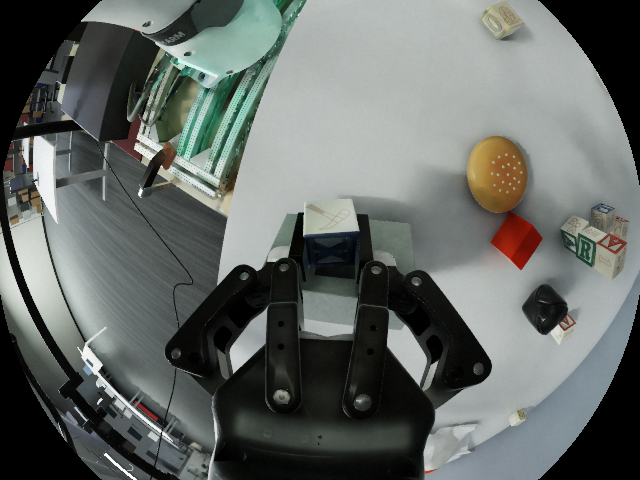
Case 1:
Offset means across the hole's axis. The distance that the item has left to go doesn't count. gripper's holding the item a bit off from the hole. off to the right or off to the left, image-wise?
to the left
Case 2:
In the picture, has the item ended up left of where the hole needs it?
Yes
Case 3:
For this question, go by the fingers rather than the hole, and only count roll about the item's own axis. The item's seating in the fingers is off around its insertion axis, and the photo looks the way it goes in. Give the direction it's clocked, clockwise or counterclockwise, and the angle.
counterclockwise, 6°
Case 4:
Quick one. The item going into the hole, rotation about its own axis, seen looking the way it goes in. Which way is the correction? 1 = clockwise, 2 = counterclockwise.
1
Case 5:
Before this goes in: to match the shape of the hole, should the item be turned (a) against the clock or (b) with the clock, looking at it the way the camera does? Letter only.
b
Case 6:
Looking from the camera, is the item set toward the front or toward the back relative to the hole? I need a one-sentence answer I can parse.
It is set toward the back.
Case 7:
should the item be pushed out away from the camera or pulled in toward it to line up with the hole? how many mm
pulled in toward the camera, 5.3 mm
